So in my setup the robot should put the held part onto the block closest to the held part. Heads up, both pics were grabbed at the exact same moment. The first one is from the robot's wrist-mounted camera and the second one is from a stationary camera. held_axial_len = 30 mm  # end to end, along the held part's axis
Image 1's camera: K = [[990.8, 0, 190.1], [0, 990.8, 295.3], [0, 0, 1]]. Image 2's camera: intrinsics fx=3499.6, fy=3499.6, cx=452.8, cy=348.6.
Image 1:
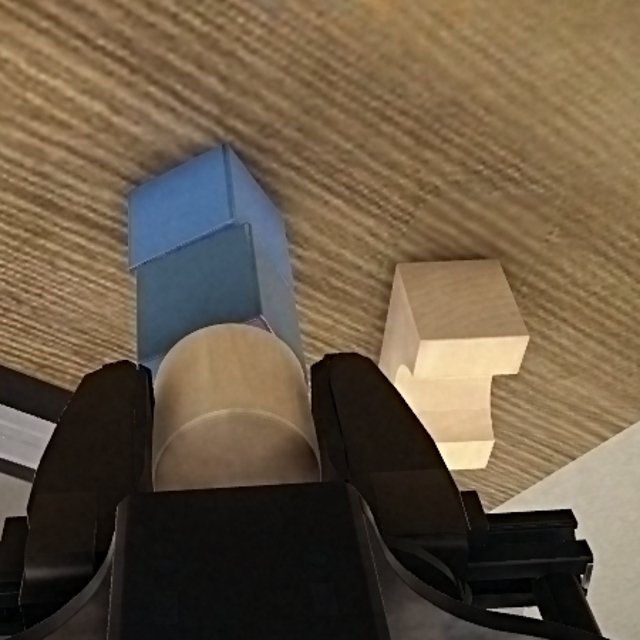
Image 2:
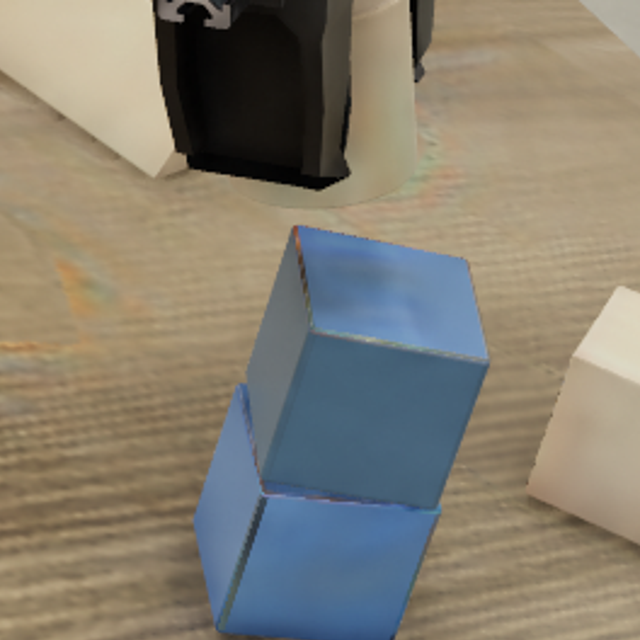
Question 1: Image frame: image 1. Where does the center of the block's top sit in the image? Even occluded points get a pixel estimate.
(226, 378)
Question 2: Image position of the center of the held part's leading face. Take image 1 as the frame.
(229, 388)
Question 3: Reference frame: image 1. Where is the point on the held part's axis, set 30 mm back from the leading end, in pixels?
(237, 482)
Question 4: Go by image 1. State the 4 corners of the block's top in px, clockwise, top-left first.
(133, 363), (261, 316), (315, 393), (195, 433)
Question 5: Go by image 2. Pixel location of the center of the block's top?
(391, 290)
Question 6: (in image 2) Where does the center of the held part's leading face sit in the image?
(322, 168)
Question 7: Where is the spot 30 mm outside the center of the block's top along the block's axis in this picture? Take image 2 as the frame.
(446, 129)
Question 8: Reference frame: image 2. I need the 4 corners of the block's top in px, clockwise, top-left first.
(291, 220), (470, 254), (493, 363), (307, 329)
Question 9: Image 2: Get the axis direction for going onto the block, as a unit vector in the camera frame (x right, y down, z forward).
[-0.29, 0.80, 0.52]
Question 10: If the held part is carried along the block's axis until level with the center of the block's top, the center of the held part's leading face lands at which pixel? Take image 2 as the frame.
(295, 250)
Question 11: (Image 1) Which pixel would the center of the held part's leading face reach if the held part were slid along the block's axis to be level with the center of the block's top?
(224, 329)
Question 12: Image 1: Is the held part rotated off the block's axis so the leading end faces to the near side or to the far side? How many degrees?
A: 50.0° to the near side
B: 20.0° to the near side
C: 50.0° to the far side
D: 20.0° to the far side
D
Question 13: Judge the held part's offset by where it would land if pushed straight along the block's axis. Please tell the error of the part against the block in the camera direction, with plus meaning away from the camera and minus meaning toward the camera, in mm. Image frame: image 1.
-16 mm
